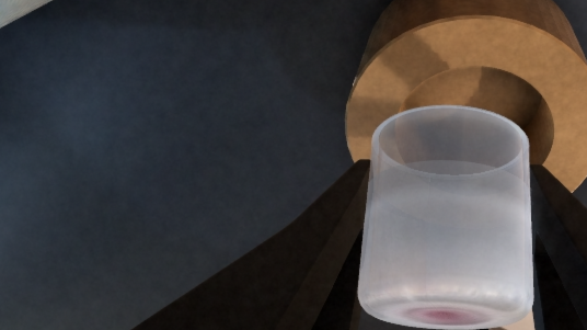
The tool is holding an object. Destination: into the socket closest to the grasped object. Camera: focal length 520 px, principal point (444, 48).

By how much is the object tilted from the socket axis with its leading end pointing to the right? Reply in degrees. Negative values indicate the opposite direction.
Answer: 1.3
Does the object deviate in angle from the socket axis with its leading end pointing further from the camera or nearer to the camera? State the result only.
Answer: Nearer
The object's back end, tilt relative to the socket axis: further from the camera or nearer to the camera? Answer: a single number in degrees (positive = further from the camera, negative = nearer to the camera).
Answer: 25.2
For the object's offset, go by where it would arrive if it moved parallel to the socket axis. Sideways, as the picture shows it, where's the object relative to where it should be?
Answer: Too far left
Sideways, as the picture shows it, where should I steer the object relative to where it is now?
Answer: Further right
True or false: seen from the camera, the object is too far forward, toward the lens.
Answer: True
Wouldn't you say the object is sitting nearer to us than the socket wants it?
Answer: Yes
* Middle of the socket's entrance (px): (474, 135)
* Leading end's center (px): (450, 145)
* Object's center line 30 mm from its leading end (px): (446, 286)
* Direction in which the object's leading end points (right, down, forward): [0.03, -0.79, 0.61]
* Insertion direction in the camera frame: [0.02, -0.46, 0.89]
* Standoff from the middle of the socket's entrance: 10 mm
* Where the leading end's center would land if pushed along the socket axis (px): (450, 119)
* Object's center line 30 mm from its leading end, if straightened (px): (447, 251)
